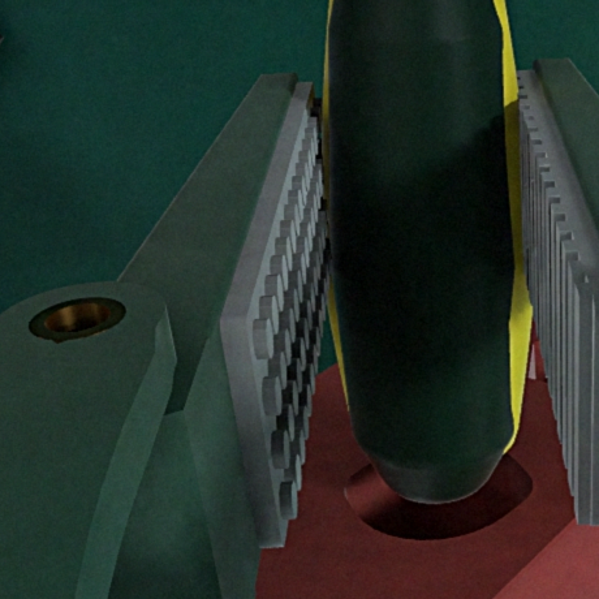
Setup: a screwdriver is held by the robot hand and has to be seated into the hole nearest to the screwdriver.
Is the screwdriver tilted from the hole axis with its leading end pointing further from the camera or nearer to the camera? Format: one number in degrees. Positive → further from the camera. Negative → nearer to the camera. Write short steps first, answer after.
If it were straight, the screwdriver would be seen about 55° from end-on
It's seen about 58° from end-on
Its back end leans 58 - 55 = 3° further from the camera, so its leading end points nearer to the camera
=> -3
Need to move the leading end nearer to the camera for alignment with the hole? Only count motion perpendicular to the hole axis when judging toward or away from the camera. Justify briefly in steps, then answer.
Leading end at x=437, y=485, hole at x=437, y=485
Gap along the axis ≈ 2.4 mm
Pushed straight in, it lands at x=438, y=498
Its miss has a component of 12.8 px nearer to the camera
Scale that way ≈ 3.97 px/mm
Offset = 12.8 / 3.97 = 3.2 mm
=> no
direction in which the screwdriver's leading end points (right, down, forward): [0.01, 0.90, 0.44]
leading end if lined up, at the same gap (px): x=436, y=472
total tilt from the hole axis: 5°
